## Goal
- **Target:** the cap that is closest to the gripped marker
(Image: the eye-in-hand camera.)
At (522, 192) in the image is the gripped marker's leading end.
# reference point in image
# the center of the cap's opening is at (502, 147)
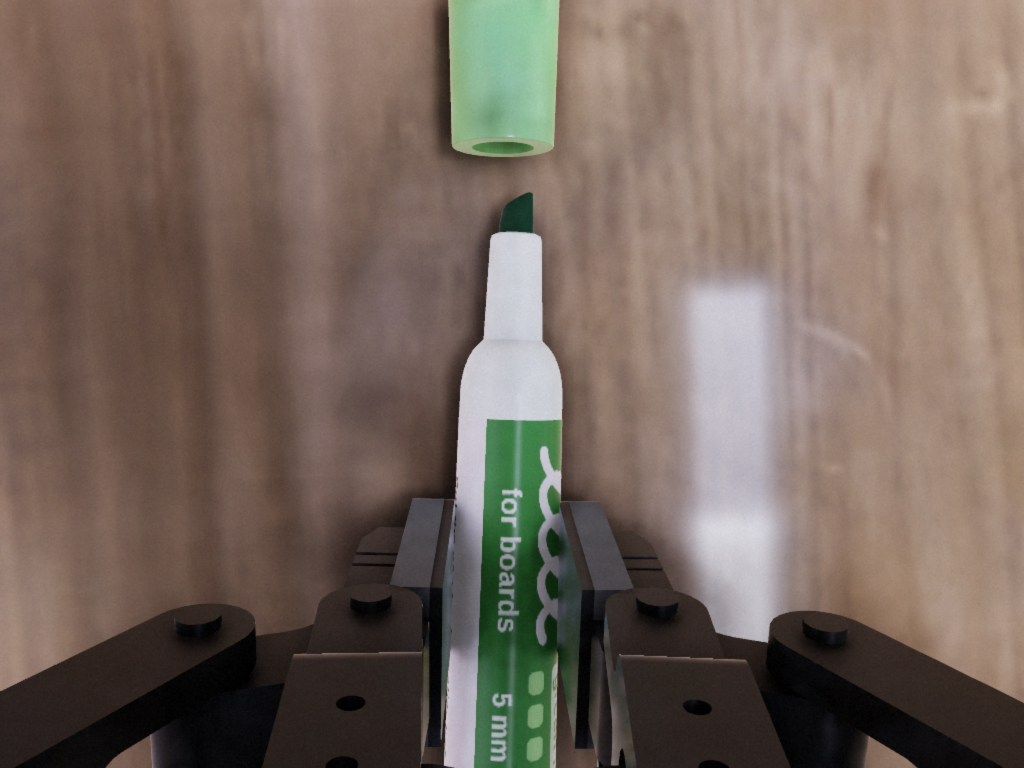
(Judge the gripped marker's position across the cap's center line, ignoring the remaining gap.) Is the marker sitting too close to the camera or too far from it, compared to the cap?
Too far

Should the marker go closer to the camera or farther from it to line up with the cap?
Closer

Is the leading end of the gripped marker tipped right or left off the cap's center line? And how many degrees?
Right, 1°

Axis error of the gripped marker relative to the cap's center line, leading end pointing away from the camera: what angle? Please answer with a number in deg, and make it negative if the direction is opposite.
1
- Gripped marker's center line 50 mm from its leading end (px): (512, 512)
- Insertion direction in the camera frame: [0.01, -1.00, -0.05]
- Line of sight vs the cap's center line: 79°
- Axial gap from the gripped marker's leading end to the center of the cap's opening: 6.6 mm
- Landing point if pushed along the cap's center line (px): (523, 149)
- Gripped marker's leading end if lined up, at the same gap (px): (502, 190)
